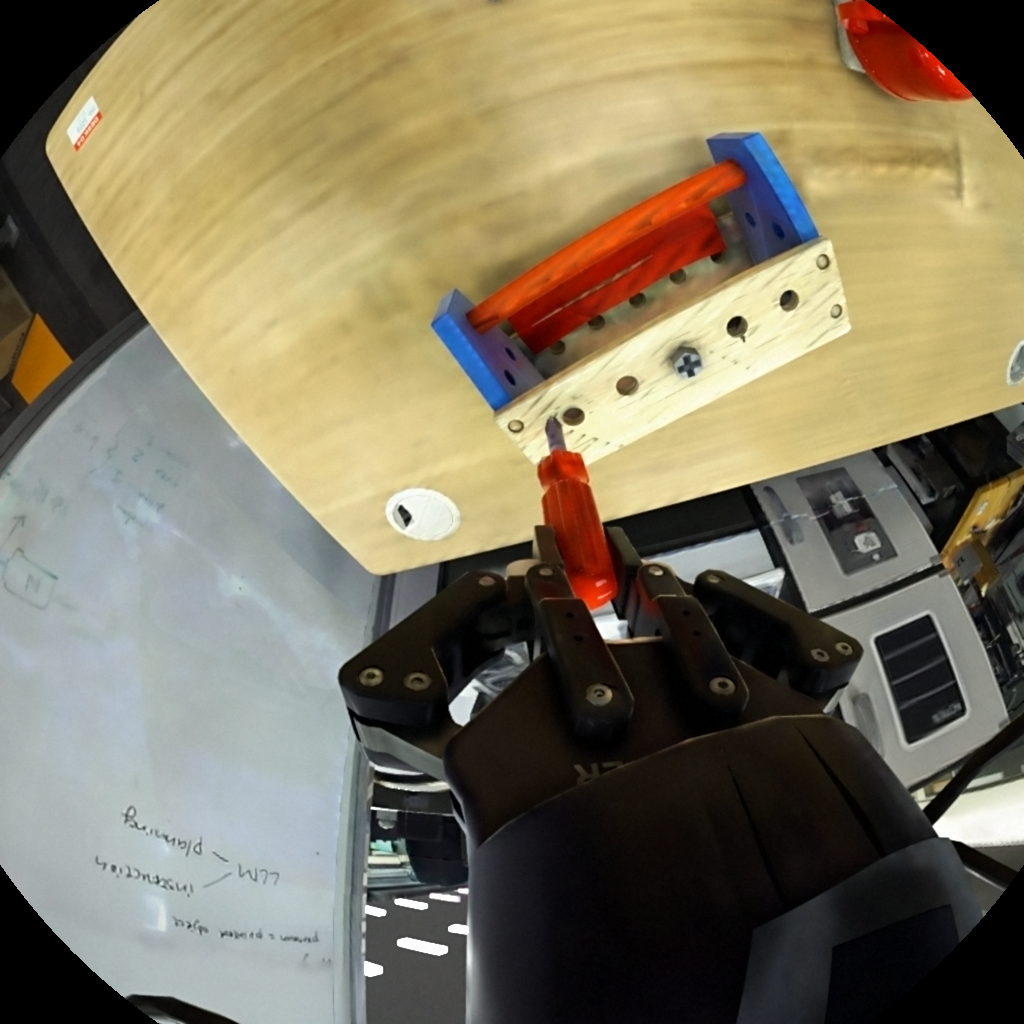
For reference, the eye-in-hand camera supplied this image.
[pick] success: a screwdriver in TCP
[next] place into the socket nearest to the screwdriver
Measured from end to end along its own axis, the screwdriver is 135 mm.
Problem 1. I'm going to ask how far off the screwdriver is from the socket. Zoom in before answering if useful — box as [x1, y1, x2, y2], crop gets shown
[500, 360, 620, 480]
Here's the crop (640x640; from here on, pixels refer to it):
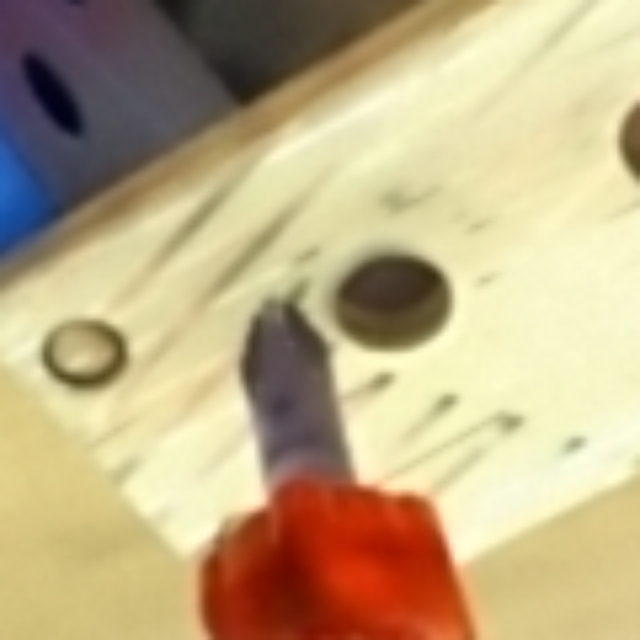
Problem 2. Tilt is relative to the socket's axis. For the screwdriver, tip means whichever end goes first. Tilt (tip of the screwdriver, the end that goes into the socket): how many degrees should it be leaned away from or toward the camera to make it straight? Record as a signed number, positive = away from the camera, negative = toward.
-7°
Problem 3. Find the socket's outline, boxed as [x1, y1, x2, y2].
[335, 255, 454, 353]
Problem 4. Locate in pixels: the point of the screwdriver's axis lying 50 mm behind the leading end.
(324, 555)
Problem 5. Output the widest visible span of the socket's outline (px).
120 px
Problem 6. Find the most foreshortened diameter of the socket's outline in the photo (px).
98 px
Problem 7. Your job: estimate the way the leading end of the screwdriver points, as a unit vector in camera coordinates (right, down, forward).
[-0.02, -0.64, 0.77]
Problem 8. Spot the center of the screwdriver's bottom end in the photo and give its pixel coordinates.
(274, 312)
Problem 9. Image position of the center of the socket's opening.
(395, 305)
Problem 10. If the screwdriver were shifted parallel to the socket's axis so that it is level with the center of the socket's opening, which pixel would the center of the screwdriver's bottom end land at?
(263, 231)
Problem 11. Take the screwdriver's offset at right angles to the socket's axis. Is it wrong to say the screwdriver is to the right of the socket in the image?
Yes
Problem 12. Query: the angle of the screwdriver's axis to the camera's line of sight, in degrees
28 degrees
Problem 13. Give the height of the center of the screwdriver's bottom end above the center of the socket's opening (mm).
17.3 mm
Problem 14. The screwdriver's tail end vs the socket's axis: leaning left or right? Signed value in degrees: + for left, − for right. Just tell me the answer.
-2
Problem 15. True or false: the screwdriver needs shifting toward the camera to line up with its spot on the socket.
False
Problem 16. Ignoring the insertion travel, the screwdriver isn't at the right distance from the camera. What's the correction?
Move it farther from the camera.
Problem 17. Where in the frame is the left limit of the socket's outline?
(335, 314)
